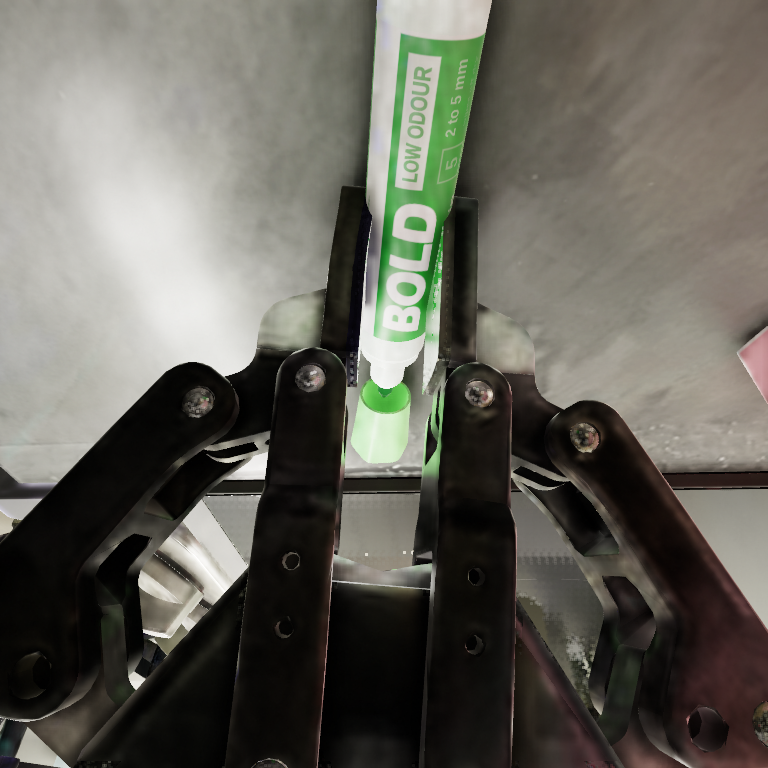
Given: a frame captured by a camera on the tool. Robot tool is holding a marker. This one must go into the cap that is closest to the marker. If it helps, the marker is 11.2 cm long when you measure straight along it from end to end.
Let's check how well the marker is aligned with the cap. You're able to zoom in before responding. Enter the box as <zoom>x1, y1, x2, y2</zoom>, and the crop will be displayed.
<zoom>290, 300, 450, 460</zoom>
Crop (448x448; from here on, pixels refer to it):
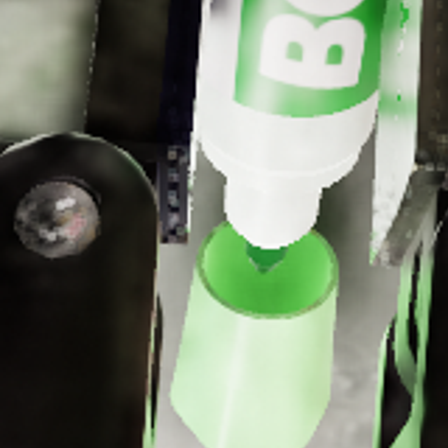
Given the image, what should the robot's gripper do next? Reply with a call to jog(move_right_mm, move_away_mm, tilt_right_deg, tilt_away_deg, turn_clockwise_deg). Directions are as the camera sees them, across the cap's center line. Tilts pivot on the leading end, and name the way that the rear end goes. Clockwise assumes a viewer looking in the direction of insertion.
jog(0.4, 1.9, 0, 0, 0)
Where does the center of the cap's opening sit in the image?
[267, 265]
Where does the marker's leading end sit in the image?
[263, 268]
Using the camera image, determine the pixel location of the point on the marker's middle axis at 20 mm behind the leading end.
[281, 130]
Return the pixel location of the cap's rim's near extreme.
[261, 314]
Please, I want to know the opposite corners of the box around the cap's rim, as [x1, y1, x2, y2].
[202, 217, 331, 315]
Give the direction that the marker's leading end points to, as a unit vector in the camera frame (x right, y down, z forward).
[-0.08, 0.67, 0.74]
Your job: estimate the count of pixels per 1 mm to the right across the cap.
9.4
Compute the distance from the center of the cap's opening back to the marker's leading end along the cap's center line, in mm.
2
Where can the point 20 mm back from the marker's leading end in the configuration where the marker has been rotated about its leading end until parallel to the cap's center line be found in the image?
[281, 129]
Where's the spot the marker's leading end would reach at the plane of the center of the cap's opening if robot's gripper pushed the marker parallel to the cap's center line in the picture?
[262, 278]
